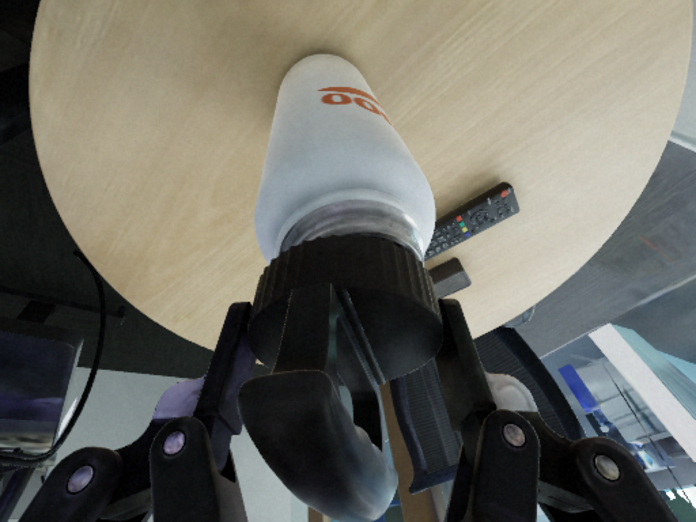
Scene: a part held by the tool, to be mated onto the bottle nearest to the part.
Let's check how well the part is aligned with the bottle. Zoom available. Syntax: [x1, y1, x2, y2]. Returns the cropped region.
[80, 120, 480, 520]
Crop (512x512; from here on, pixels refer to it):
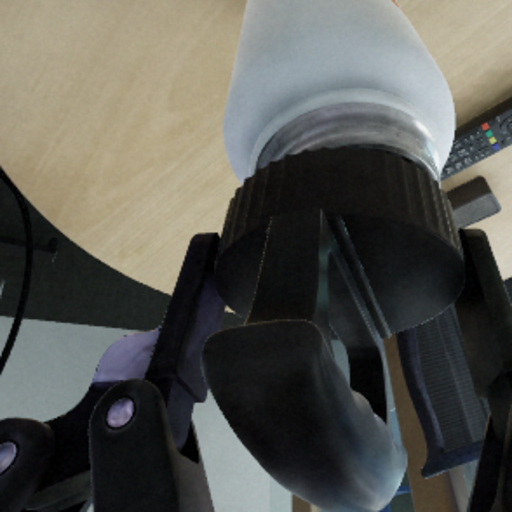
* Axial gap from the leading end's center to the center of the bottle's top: 6.0 mm

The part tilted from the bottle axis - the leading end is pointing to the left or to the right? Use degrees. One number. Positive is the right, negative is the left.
5.8
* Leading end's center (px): (339, 229)
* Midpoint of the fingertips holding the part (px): (339, 229)
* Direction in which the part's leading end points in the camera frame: [-0.02, -0.71, 0.70]
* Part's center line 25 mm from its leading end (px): (341, 304)
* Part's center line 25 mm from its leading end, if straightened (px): (350, 303)
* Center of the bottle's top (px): (354, 212)
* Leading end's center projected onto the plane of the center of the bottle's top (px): (337, 214)

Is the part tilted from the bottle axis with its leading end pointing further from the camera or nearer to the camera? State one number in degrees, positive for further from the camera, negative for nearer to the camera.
-0.6
